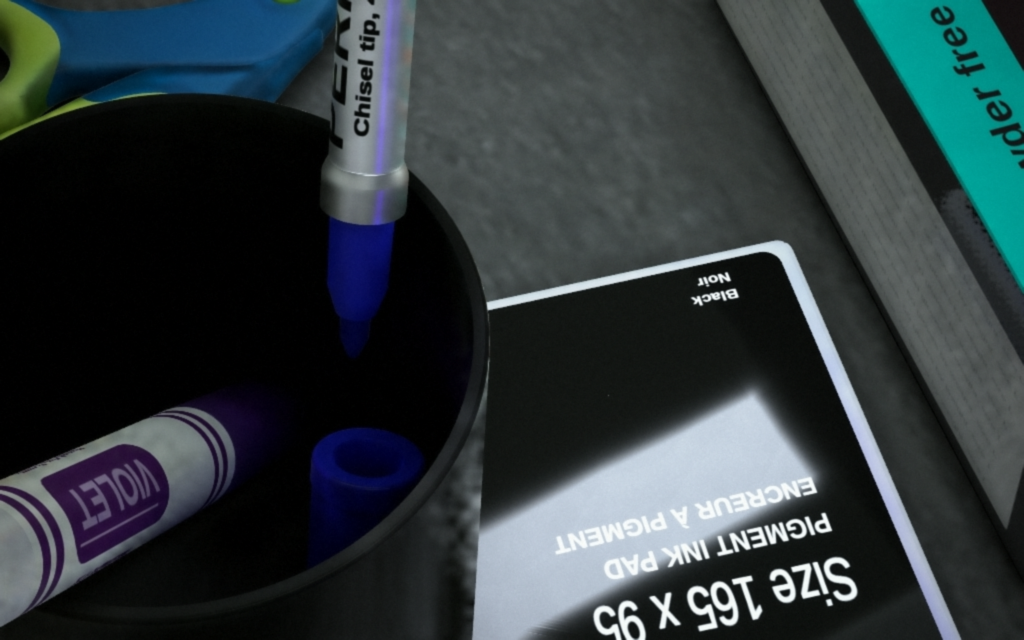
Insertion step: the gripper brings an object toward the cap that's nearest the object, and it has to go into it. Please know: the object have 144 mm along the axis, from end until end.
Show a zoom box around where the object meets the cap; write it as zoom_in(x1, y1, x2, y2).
zoom_in(170, 150, 630, 610)
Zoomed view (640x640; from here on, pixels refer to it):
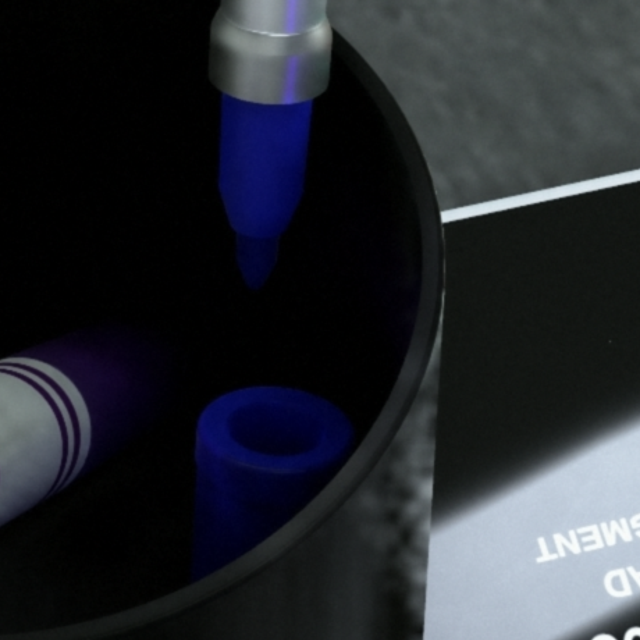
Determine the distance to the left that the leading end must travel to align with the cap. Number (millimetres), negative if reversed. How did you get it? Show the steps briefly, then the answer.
Leading end at (254,286), cap at (276,427)
Gap along the axis ≈ 15.7 mm
Pushed straight in, it lands at (243,419)
Its miss has a component of 33.9 px to the left
Scale that way ≈ 9.9 px/mm
Offset = 33.9 / 9.9 = 3.4 mm
Answer: -3.4
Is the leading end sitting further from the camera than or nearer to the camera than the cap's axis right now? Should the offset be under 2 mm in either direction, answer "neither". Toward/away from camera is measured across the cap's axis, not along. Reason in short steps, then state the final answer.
Leading end at (254,286), cap at (276,427)
Gap along the axis ≈ 15.7 mm
Pushed straight in, it lands at (243,419)
Its miss has a component of 5.7 px further from the camera
Scale that way ≈ 5.39 px/mm
Offset = 5.7 / 5.39 = 1.1 mm
Answer: neither
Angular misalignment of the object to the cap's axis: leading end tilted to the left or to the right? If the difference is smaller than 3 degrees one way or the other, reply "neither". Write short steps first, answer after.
Leading end at (254,286)
20 mm back along its center line: (266,105)
If it were straight, that would be at (269,107)
The difference has a component of 2.2 px to the left
At about 10.45 px/mm, that's 2.2 / 10.45 = 0.2 mm
Its rear end leans asin(0.2 / 20) = 1° that way, so its leading end points to the right
Answer: neither
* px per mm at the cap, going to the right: 9.9
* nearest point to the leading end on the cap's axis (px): (288,294)
